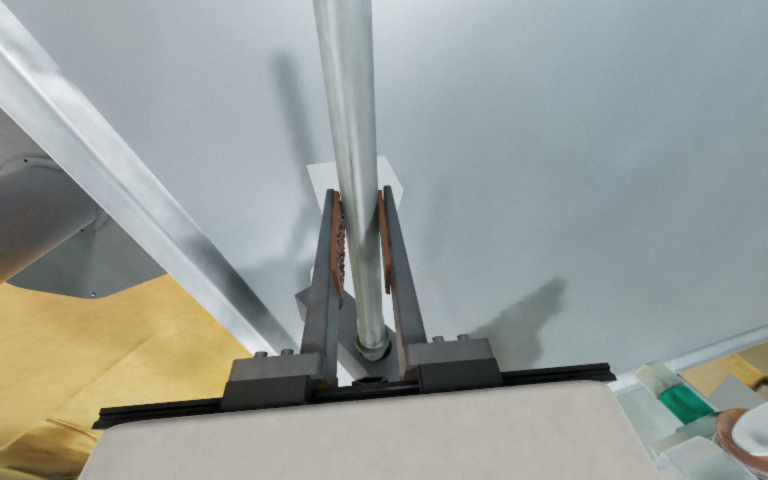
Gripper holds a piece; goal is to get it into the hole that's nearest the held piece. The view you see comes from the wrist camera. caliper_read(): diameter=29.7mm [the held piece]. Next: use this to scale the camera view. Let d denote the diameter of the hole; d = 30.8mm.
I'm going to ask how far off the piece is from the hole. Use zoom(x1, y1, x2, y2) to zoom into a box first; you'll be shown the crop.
zoom(290, 230, 460, 400)
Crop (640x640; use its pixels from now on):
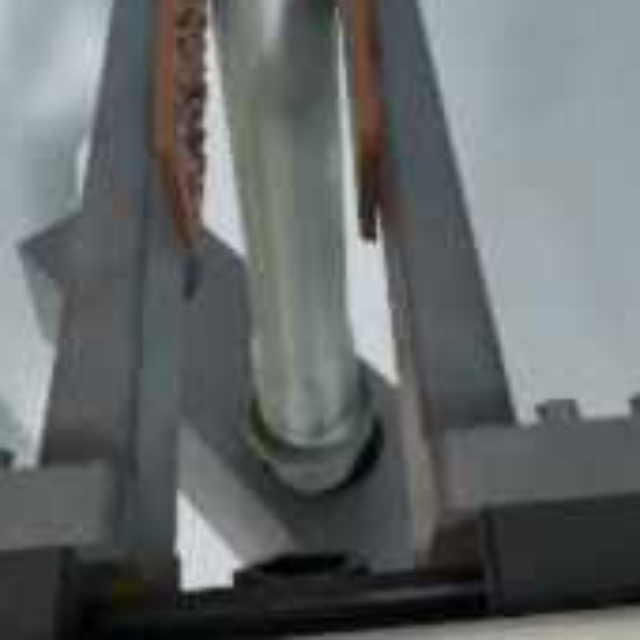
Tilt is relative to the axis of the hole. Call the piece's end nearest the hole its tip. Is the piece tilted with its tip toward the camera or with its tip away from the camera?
It's tilted 8° with its tip away from the camera.
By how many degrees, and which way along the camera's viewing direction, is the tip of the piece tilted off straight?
8° away from the camera
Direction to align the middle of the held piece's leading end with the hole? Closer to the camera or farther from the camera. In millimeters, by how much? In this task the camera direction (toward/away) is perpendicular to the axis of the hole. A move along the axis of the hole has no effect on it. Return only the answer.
farther, 5 mm
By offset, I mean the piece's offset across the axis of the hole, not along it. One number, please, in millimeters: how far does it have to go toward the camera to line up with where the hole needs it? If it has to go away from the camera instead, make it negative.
-5 mm
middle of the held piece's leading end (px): (313, 450)
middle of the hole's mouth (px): (321, 436)
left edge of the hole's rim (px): (258, 442)
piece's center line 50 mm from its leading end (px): (303, 335)
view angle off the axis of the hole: 36°
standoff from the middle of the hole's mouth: 2 mm
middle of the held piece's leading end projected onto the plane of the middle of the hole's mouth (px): (313, 455)
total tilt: 8°
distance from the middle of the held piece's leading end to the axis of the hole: 5 mm
